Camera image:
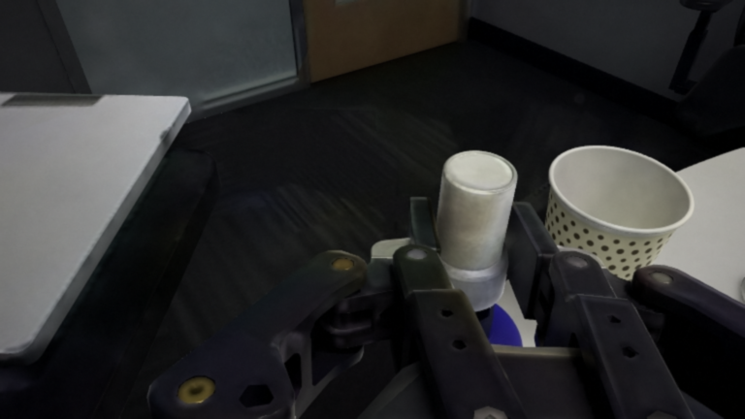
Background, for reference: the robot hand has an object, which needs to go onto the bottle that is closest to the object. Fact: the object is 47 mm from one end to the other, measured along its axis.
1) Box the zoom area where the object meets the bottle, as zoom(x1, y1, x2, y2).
zoom(310, 89, 640, 419)
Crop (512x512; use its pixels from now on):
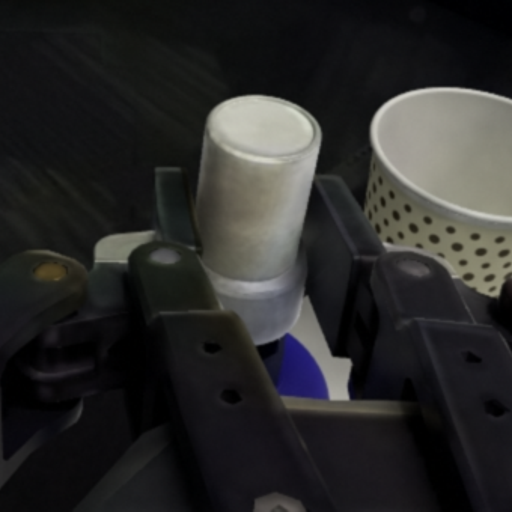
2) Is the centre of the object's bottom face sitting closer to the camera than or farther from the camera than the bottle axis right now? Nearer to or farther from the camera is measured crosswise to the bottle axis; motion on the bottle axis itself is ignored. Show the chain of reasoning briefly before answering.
Leading end at (234, 296), bottle at (240, 332)
Gap along the axis ≈ 20.0 mm
Pushed straight on, it lands at (226, 353)
Its miss has a component of 23.1 px closer to the camera
Scale that way ≈ 3.18 px/mm
Offset = 23.1 / 3.18 = 7.3 mm
So: Closer
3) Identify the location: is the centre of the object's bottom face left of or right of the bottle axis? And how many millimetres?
2.6 mm left
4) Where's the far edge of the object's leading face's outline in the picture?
(241, 252)
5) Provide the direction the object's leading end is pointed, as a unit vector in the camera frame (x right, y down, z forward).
[-0.01, 0.77, 0.64]
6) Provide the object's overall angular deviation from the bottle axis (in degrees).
1
